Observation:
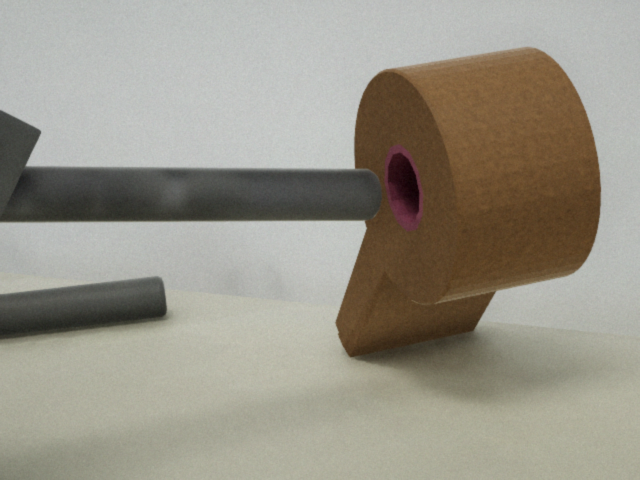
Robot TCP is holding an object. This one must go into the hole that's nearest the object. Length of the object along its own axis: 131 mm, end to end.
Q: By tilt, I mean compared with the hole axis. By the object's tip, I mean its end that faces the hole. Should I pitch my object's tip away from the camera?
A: No.

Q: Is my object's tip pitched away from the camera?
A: Yes.

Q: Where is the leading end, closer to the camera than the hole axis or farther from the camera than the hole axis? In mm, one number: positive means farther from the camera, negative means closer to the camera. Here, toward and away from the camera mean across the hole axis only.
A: -0.1

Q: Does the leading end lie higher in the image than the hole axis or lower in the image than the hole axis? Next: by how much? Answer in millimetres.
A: 0.2 mm lower

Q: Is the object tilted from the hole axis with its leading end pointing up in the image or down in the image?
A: down

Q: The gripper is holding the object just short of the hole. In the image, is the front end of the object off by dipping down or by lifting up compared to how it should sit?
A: down
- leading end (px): [372, 194]
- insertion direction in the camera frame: [0.91, -0.18, 0.37]
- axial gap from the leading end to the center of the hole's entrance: 7.4 mm
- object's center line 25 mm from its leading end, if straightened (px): [264, 214]
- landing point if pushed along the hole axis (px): [403, 189]
